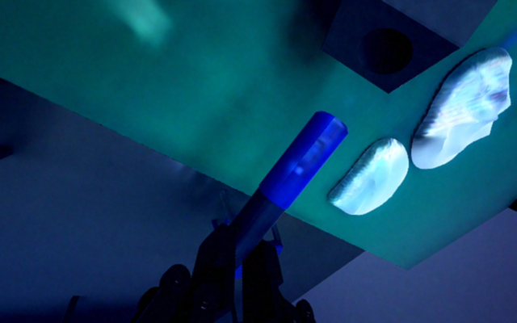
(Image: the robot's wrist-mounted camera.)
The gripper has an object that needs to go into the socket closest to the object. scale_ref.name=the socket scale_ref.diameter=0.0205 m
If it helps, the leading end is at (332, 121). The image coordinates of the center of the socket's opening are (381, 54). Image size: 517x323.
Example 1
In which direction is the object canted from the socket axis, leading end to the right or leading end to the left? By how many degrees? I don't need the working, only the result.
1° right
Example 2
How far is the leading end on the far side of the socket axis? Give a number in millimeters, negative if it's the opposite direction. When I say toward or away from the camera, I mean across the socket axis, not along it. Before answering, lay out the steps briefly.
Leading end at (332, 121), socket at (381, 54)
Gap along the axis ≈ 31.6 mm
Pushed straight in, it lands at (376, 62)
Its miss has a component of 9.9 px further from the camera
Scale that way ≈ 2.2 px/mm
Offset = 9.9 / 2.2 = 4.5 mm
Answer: 4.5
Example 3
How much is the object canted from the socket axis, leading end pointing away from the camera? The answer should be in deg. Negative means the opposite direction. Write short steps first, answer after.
If it were straight, the object would be seen about 65° from end-on
It's seen about 76° from end-on
Its back end leans 76 - 65 = 11° further from the camera, so its leading end points nearer to the camera
Answer: -11
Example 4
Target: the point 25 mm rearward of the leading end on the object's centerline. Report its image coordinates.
(296, 167)
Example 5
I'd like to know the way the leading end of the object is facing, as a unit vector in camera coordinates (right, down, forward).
[0.58, -0.79, -0.18]
